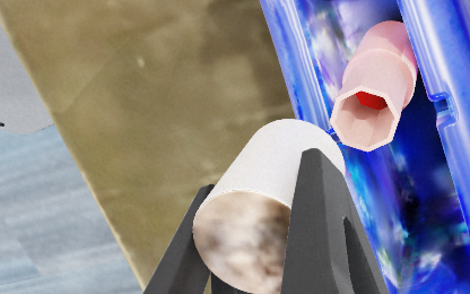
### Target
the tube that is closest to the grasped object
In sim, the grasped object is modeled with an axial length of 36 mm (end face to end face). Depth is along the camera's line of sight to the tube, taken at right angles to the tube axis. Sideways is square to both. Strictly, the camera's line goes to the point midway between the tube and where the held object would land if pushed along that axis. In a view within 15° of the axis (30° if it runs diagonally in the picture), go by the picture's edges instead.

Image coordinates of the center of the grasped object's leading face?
(295, 165)

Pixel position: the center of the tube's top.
(364, 119)

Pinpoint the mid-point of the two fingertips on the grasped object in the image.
(270, 178)

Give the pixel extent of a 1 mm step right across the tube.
3.4

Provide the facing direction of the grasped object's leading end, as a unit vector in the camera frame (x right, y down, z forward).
[0.24, -0.48, 0.84]

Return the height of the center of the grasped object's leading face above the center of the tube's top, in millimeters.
31.1

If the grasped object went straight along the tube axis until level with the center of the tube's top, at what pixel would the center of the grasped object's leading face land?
(320, 120)

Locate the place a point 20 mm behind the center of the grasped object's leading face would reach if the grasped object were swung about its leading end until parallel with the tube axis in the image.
(273, 204)

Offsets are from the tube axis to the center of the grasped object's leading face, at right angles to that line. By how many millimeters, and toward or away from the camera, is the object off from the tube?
6.3 mm away from the camera.

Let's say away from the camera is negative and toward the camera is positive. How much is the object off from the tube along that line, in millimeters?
-6.3 mm

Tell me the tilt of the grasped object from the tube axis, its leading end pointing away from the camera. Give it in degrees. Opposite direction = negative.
-1
